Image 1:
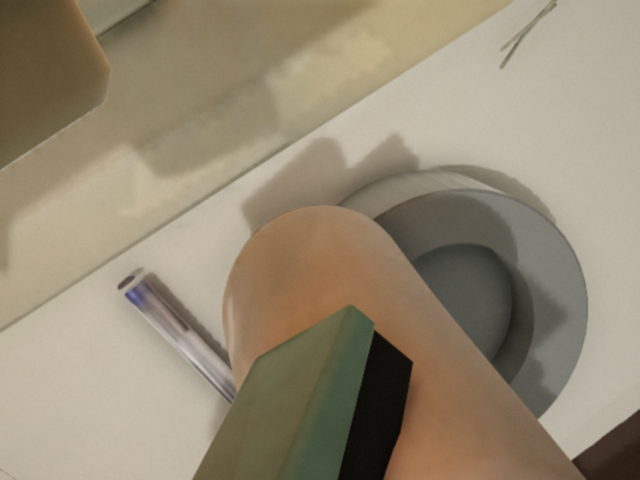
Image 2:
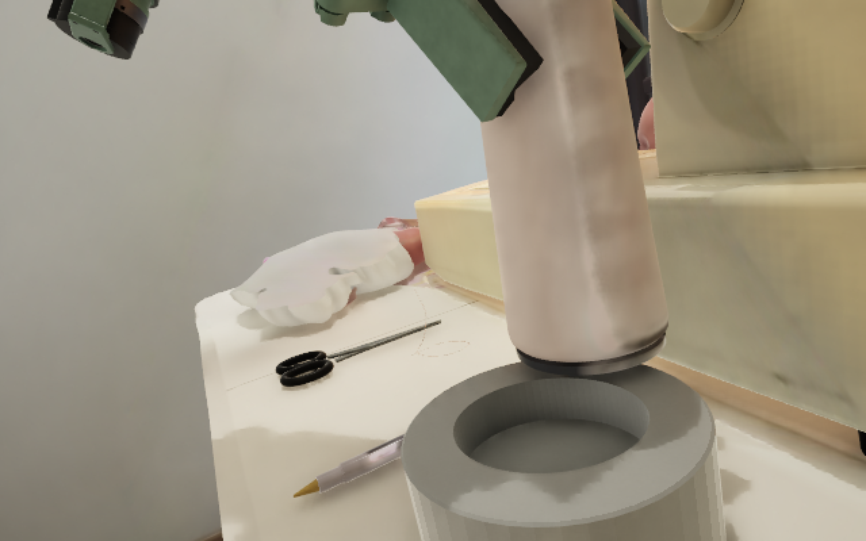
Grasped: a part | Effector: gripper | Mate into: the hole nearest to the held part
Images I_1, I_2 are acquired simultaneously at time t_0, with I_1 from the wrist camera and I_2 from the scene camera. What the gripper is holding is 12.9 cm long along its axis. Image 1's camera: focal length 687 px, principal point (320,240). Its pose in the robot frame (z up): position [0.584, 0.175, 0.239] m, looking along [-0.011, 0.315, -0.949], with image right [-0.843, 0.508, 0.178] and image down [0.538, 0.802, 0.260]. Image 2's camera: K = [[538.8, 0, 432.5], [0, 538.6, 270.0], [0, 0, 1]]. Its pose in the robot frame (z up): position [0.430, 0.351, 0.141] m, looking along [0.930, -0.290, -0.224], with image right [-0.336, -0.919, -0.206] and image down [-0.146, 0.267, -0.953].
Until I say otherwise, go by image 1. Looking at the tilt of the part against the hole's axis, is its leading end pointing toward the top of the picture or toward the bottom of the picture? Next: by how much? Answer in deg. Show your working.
Leading end at (312,295)
50 mm back along its center line: (351,373)
If it were straight, that would be at (351,373)
The difference has a component of 0.1 px toward the top of the picture
At about 4.26 px/mm, that's 0.1 / 4.26 = 0.0 mm
Its rear end leans asin(0.0 / 50) = 0° that way
=> 0°
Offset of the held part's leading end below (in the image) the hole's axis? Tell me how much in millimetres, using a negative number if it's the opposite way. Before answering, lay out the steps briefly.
Leading end at (312,295), hole at (452,334)
Gap along the axis ≈ 2.8 mm
Pushed straight in, it lands at (311,292)
Its miss has a component of 52.0 px toward the top of the picture
Scale that way ≈ 3.16 px/mm
Offset = 52.0 / 3.16 = 16.5 mm
=> -16.5
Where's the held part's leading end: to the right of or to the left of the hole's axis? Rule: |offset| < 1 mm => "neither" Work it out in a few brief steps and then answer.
Leading end at (312,295), hole at (452,334)
Gap along the axis ≈ 2.8 mm
Pushed straight in, it lands at (311,292)
Its miss has a component of 143.3 px to the left
Scale that way ≈ 3.28 px/mm
Offset = 143.3 / 3.28 = 43.7 mm
=> left
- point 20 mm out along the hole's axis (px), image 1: (478,362)
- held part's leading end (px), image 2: (588,346)
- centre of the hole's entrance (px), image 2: (546,418)
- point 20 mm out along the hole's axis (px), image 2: (535,357)
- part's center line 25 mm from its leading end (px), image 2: (579,281)
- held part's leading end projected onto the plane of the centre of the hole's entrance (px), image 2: (589,353)
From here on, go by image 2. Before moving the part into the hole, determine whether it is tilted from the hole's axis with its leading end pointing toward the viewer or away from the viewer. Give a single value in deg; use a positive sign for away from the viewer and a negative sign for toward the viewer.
0
